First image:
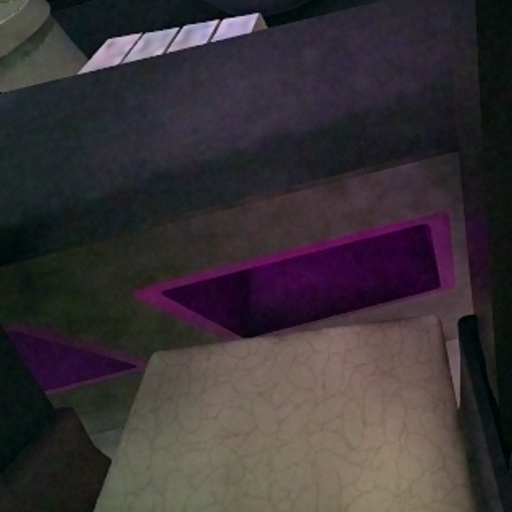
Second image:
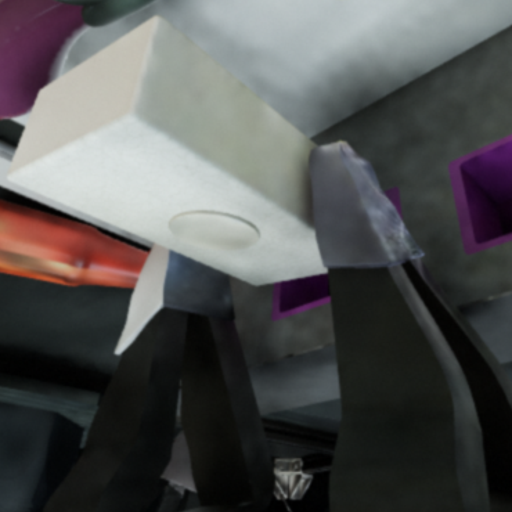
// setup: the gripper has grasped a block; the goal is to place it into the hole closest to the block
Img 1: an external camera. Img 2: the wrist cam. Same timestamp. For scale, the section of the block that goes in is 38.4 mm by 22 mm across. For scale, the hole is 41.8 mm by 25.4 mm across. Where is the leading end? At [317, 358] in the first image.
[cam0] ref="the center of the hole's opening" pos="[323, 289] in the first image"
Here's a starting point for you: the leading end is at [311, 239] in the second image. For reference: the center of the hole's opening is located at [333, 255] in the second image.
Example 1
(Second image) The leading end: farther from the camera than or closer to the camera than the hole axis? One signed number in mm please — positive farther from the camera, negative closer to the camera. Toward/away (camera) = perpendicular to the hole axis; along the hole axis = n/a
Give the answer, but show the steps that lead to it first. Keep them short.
The second image: leading end at [311, 239], hole at [333, 255]
The first image: leading end at [317, 358], hole at [323, 289]
Let g be the gap along the axis, d the offset away from the second image's camera, and s the offset downward in the second image
s ≈ -0.3 mm
In the second image it looks 7.4 mm out along the axis: 0.73 g + 0.69 d = 7.4
In the first image it looks -1.5 mm across the axis (right is positive): 0.9 d + 0.44 s = -1.5
Solving: g = 11.6 mm, d = -1.5 mm
So: -1.5

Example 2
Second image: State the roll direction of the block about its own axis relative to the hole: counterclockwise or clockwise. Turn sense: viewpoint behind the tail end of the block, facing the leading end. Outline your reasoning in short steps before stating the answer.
Across its leading end, its midline runs from [309, 277] to [313, 204]
Matched to the hole, that would run from [313, 276] to [309, 206]
So it's rolled about 7° clockwise
So: Clockwise

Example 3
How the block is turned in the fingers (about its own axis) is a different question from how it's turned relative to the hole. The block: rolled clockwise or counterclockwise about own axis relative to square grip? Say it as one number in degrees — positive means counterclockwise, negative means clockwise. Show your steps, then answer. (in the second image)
Across its leading end, its midline runs from [309, 277] to [313, 204]
Square in the fingers, that would run from [313, 276] to [310, 205]
So it's rolled about 7° clockwise
So: -7

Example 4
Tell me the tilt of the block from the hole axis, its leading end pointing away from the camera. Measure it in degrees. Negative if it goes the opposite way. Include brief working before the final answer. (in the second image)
Leading end at [311, 239]
50 mm back along its center line: [172, 156]
If it were straight, that would be at [164, 144]
The difference has a component of 10.9 px closer to the camera
At about 1.84 px/mm, that's 10.9 / 1.84 = 5.9 mm
Its tail end leans asin(5.9 / 50) = 7° that way, so its leading end points farther from the camera
So: 7

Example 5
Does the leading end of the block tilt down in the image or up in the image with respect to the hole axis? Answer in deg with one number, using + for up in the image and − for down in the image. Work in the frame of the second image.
1
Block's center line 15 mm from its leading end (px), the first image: [310, 478]
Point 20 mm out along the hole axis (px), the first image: [330, 417]
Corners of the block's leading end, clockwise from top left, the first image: [149, 348], [440, 309], [436, 364], [220, 395]
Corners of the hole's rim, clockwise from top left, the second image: [283, 241], [389, 194], [397, 272], [279, 313]
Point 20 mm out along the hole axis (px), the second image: [288, 226]
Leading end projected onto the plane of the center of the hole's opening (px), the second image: [337, 256]
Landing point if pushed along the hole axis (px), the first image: [314, 289]

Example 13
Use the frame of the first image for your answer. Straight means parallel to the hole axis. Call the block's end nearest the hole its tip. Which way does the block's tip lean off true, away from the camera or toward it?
Away

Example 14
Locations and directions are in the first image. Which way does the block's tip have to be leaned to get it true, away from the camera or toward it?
Toward
